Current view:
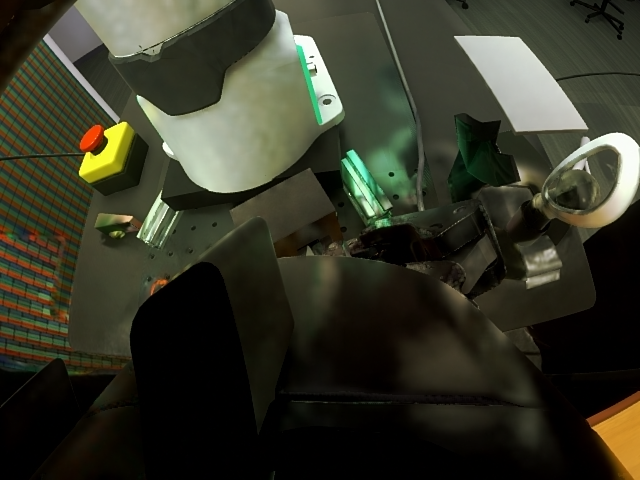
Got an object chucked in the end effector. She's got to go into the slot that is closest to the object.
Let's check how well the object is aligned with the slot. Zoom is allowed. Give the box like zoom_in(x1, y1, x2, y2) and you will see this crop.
zoom_in(280, 190, 380, 290)
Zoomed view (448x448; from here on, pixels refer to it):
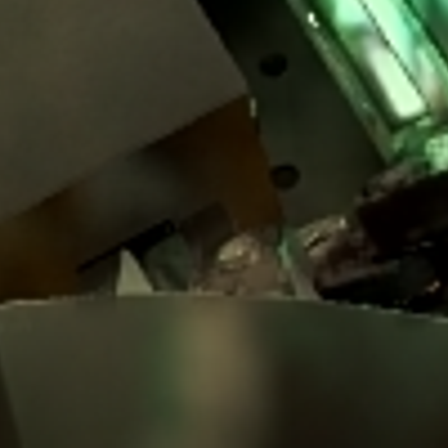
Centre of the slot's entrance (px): [126, 252]
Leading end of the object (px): [163, 241]
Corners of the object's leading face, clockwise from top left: [126, 256], [195, 219], [199, 226], [131, 263]
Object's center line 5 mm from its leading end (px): [180, 273]
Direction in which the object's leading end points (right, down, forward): [-0.46, -0.85, 0.24]
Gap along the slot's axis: 2.5 mm
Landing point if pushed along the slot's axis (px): [155, 226]
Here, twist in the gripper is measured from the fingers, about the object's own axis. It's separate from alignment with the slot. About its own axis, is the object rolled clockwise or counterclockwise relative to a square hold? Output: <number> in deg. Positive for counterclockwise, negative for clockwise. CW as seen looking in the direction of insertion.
-7
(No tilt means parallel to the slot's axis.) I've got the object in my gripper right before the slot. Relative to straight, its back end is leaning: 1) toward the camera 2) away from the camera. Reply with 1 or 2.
2
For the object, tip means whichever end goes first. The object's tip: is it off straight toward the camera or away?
Toward, by 11°.
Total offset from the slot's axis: 6.0 mm
